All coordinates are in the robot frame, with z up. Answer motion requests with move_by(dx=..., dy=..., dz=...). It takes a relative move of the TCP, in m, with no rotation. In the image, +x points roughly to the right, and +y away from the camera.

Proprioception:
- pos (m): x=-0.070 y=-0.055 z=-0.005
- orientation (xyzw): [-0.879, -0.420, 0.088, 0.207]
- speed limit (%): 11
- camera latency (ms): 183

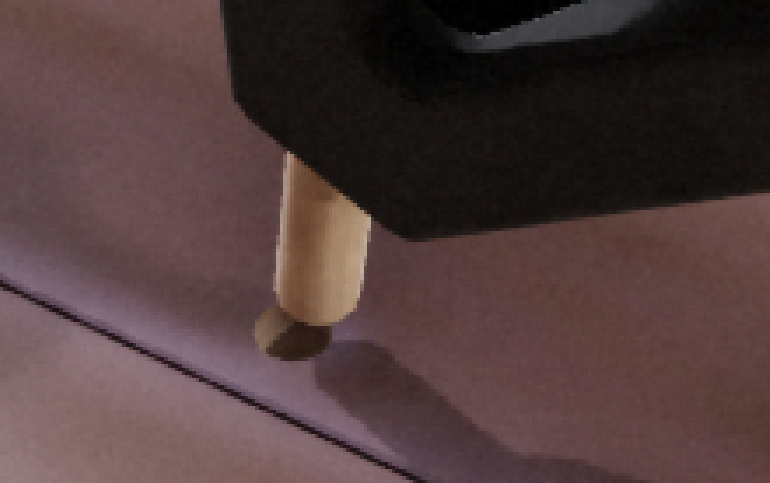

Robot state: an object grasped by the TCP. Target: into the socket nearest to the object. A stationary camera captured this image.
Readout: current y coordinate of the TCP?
-0.055 m
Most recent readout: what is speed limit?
11%
